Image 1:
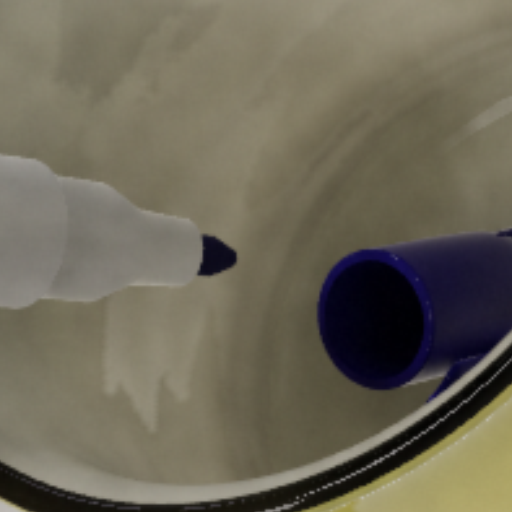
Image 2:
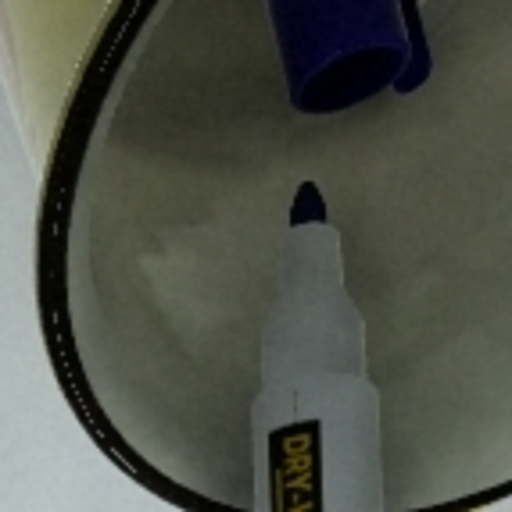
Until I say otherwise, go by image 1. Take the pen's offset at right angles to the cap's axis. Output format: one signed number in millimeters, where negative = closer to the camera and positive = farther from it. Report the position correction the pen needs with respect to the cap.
-6.9
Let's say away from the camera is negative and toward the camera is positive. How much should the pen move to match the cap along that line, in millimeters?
+6.9 mm
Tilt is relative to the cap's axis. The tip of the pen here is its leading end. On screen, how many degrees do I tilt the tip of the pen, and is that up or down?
13°, up
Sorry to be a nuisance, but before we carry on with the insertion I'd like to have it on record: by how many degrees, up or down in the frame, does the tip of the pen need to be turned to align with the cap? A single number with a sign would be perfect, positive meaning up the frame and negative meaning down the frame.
+13°
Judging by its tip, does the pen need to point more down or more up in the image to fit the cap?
up
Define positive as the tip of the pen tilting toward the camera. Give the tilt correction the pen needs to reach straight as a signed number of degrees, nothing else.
-10
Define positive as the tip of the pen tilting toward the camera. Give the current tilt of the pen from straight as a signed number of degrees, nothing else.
10
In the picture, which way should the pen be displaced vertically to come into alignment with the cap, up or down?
Down
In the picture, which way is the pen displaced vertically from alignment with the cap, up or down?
Up
